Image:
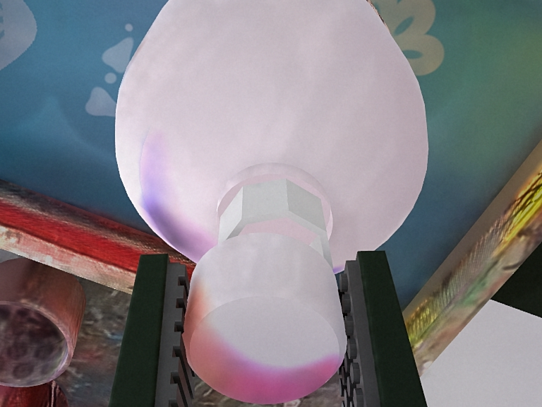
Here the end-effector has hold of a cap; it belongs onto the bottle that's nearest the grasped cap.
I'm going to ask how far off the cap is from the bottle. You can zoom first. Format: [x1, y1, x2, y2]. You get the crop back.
[150, 160, 370, 380]
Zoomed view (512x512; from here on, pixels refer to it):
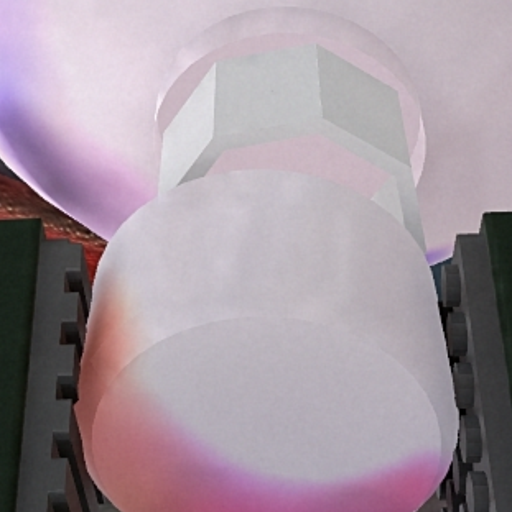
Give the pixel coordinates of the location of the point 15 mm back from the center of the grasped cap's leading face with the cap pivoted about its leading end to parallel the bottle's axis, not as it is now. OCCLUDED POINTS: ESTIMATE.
(267, 444)
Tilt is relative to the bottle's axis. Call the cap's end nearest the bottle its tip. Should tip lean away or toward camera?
toward
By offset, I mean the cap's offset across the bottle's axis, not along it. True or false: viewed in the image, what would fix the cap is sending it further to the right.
True
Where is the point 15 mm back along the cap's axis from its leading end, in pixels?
(268, 439)
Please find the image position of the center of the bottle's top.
(293, 232)
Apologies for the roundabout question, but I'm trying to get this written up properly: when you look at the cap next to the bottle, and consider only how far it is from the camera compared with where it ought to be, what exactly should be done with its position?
Move it closer to the camera
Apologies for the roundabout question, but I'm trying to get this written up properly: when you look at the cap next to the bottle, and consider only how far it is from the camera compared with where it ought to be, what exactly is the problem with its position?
It's too far from the camera
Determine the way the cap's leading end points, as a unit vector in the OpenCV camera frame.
[-0.03, -0.49, 0.87]
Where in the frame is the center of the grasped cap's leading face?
(265, 309)
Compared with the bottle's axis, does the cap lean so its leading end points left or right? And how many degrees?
0 degrees
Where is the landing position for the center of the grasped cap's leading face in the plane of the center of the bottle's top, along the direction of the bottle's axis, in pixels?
(264, 269)
